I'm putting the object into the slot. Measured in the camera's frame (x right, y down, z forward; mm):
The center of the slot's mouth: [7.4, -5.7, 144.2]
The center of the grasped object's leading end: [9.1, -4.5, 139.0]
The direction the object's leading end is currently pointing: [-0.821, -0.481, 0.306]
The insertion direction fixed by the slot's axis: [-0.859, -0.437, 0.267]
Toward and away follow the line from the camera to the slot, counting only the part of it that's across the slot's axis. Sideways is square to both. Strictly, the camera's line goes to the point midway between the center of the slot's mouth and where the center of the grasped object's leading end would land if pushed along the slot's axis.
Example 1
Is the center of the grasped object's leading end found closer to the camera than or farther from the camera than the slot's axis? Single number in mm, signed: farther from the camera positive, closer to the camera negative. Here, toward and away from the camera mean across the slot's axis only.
-4.5
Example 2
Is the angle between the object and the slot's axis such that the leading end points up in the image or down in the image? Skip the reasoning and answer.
Up
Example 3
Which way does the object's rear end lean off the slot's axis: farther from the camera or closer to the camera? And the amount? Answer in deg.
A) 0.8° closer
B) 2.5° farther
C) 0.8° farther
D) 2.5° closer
D
